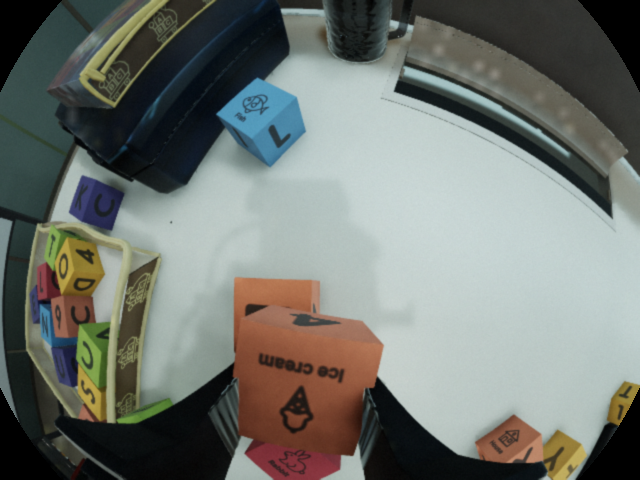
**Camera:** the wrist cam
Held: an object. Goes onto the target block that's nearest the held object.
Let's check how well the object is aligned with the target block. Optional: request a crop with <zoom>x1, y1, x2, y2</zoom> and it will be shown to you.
<zoom>140, 220, 400, 480</zoom>
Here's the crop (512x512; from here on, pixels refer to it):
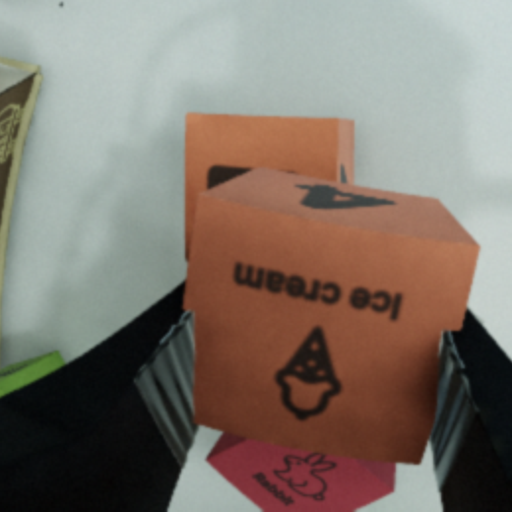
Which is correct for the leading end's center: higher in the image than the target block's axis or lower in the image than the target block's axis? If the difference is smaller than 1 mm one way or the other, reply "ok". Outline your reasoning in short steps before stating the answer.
Leading end at (332, 269), target block at (256, 195)
Gap along the axis ≈ 12.6 mm
Pushed straight on, it lands at (338, 257)
Its miss has a component of 57.8 px toward the bottom of the picture
Scale that way ≈ 3.19 px/mm
Offset = 57.8 / 3.19 = 18.1 mm
Answer: lower
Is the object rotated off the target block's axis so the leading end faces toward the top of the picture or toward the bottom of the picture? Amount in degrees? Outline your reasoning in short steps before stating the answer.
Leading end at (332, 269)
30 mm back along its center line: (323, 311)
If it were straight, that would be at (312, 308)
The difference has a component of 2.1 px toward the bottom of the picture
At about 4.13 px/mm, that's 2.1 / 4.13 = 0.5 mm
Its rear end leans asin(0.5 / 30) = 1° that way, so its leading end points toward the top of the picture
Answer: 1 degree up
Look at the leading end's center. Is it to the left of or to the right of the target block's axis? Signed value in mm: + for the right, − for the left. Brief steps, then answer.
Leading end at (332, 269), target block at (256, 195)
Gap along the axis ≈ 12.6 mm
Pushed straight on, it lands at (338, 257)
Its miss has a component of 81.8 px to the right
Scale that way ≈ 3.26 px/mm
Offset = 81.8 / 3.26 = 25.1 mm
Answer: +25.1
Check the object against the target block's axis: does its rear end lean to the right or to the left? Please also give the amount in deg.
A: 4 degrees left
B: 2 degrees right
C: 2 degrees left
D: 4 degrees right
D
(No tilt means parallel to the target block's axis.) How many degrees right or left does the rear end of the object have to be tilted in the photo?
4° left.
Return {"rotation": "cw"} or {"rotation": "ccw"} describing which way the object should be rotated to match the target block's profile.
{"rotation": "ccw"}
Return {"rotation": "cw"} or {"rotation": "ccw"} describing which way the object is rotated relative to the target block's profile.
{"rotation": "cw"}
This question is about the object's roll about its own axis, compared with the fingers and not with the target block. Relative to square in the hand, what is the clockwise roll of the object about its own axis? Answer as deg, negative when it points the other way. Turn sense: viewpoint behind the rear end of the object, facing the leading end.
+8
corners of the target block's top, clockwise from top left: (184, 111), (338, 116), (337, 278), (184, 262)
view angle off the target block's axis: 19 degrees
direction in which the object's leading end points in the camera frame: [0.02, 0.16, 0.99]
